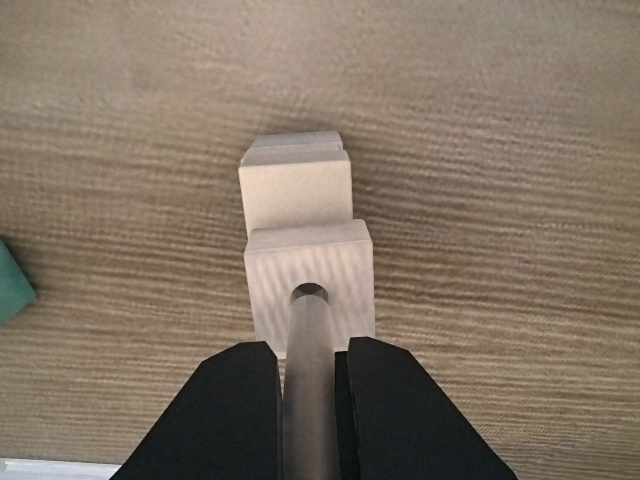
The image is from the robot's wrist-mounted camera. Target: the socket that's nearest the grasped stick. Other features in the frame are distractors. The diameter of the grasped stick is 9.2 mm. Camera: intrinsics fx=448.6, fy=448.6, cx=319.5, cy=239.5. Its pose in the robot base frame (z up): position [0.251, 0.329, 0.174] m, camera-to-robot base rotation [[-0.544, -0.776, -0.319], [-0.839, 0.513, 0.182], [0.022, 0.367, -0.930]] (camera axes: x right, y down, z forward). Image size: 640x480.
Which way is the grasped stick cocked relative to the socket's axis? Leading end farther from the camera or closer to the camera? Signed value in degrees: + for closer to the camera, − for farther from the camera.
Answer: +0.2
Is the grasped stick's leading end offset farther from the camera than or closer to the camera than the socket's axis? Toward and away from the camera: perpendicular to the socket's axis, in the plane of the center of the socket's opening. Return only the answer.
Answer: Closer
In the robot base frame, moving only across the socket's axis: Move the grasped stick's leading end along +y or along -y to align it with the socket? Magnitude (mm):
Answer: 1 mm +y
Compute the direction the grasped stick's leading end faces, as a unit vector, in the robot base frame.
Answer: [0.00, 0.00, -1.00]
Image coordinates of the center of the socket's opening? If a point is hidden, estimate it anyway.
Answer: (309, 301)
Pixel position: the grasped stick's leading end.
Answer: (310, 312)
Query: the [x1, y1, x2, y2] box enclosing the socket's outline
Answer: [289, 283, 329, 318]
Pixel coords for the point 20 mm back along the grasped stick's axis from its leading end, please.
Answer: (310, 369)
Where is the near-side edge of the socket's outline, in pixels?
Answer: (309, 283)
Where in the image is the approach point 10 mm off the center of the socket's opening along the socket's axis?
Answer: (309, 323)
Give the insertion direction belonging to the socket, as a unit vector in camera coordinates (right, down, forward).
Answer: [-0.02, -0.37, 0.93]
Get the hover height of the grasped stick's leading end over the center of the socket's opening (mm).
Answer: 9
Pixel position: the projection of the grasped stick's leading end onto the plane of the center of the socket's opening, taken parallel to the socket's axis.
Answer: (309, 292)
